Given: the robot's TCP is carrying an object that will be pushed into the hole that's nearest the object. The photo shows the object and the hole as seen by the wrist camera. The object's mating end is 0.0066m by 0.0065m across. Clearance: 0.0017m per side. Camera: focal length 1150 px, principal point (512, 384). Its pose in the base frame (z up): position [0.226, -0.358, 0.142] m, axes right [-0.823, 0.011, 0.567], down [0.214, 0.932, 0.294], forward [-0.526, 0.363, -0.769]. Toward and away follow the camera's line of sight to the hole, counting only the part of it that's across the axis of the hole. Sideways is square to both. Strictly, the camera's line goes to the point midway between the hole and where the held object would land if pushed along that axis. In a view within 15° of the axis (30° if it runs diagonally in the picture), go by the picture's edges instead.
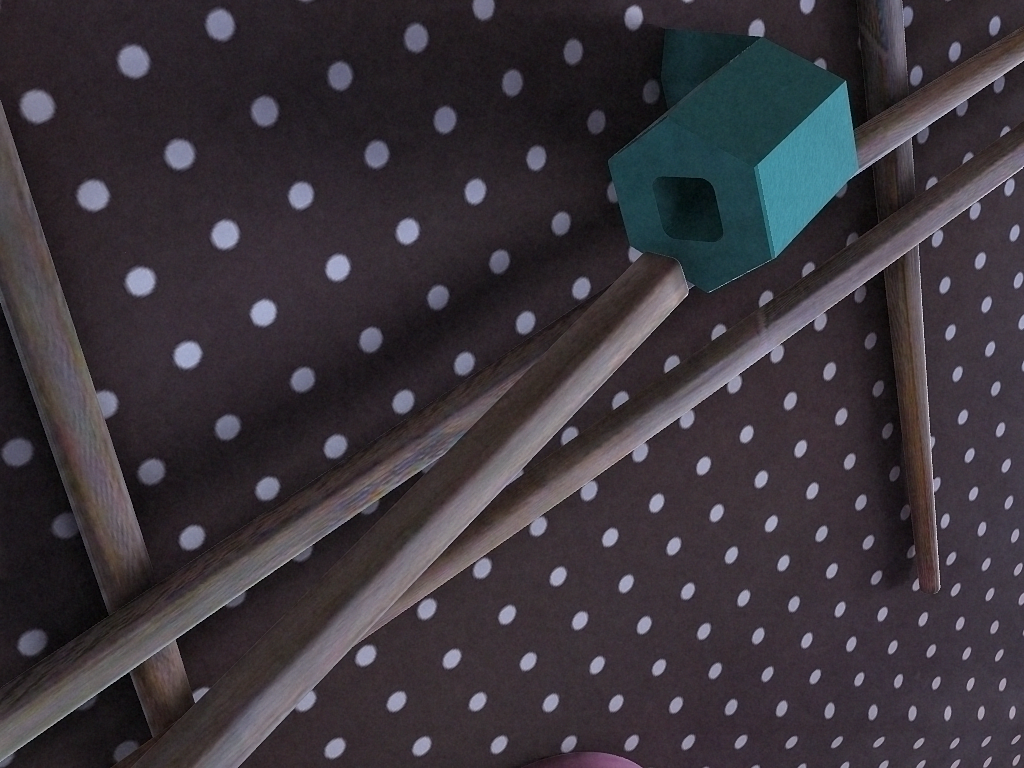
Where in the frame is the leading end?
(667, 271)

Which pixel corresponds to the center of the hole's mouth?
(687, 209)

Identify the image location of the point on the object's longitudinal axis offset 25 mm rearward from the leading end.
(546, 394)

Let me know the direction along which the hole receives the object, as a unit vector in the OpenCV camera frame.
[0.61, -0.57, 0.56]

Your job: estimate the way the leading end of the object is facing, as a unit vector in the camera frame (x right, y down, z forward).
[0.65, -0.65, 0.40]

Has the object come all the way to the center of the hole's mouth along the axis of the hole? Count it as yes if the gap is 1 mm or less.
no

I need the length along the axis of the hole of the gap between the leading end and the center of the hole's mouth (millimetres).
11.1

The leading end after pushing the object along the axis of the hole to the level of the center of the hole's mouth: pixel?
(710, 229)

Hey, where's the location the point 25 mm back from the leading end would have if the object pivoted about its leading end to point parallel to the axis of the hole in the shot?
(557, 379)

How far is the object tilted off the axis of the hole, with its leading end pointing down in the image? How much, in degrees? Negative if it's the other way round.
-1

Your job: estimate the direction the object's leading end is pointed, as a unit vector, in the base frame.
[-0.88, -0.45, -0.12]

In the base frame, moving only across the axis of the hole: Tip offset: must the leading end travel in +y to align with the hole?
no

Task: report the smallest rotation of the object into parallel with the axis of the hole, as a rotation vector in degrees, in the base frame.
[4, -6, -7]

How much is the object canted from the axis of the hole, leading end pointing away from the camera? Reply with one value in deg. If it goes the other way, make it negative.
-10

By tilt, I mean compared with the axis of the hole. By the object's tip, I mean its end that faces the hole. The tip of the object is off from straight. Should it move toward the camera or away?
away

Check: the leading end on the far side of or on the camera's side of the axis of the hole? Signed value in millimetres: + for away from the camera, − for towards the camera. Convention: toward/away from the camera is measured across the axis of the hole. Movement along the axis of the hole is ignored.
-0.5

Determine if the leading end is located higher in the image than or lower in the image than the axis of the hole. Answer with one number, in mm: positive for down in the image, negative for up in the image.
4.2

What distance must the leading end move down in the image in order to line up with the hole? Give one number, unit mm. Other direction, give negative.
-4.2
